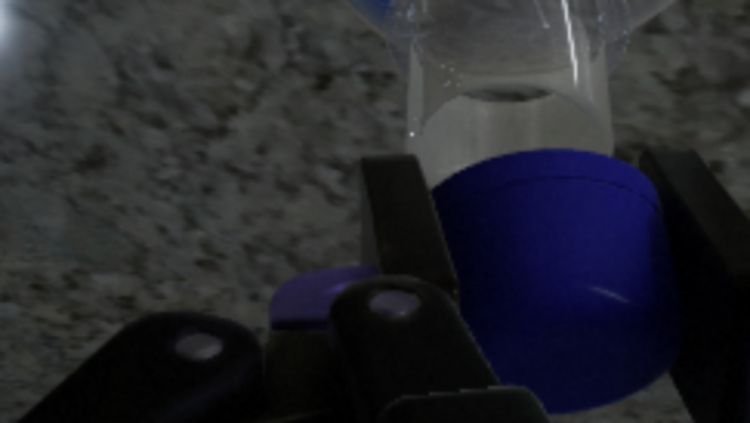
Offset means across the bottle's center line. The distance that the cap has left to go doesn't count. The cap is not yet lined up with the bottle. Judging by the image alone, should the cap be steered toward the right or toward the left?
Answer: Toward the left
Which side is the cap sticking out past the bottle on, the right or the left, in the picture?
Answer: right
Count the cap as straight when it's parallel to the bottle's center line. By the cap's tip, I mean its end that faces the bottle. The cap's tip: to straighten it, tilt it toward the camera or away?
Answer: Away, by 7°.
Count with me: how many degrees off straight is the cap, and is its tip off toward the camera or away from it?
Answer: 7 degrees, toward the camera.
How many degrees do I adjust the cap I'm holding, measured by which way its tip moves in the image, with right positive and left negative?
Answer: 6°
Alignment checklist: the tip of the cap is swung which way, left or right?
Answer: left
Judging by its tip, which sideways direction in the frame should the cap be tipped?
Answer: Right
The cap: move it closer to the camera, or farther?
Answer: Closer
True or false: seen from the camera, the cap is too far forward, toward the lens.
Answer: False
